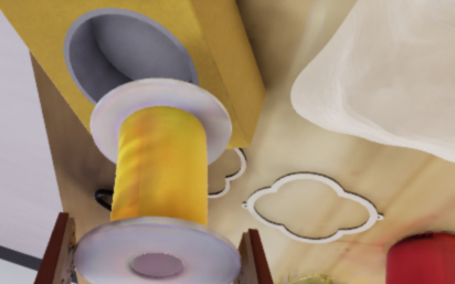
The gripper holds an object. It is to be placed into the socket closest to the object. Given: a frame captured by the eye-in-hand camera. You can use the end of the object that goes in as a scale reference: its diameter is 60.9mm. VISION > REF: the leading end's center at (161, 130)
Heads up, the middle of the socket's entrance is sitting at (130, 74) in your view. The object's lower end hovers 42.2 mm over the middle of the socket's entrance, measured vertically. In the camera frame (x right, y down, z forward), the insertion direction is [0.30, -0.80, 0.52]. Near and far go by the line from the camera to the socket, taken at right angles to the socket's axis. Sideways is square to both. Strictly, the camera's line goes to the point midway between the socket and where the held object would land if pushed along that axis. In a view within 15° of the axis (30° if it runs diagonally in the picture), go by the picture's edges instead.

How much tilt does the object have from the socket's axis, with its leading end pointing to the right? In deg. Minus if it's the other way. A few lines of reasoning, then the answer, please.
Leading end at (161, 130)
50 mm back along its center line: (155, 230)
If it were straight, that would be at (119, 223)
The difference has a component of 34.7 px to the right
At about 2.64 px/mm, that's 34.7 / 2.64 = 13.1 mm
Its back end leans asin(13.1 / 50) = 15° that way, so its leading end points to the left
Answer: -15

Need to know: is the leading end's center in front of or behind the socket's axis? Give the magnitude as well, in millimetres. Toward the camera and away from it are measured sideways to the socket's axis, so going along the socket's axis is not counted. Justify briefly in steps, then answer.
Leading end at (161, 130), socket at (130, 74)
Gap along the axis ≈ 42.2 mm
Pushed straight in, it lands at (188, 69)
Its miss has a component of 32.8 px toward the viewer
Scale that way ≈ 1.52 px/mm
Offset = 32.8 / 1.52 = 21.6 mm
Answer: in front, 21.6 mm

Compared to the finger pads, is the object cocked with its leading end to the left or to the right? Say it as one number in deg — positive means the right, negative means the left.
0
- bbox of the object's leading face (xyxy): [90, 76, 231, 173]
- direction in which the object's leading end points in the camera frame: [0.03, -0.85, 0.52]
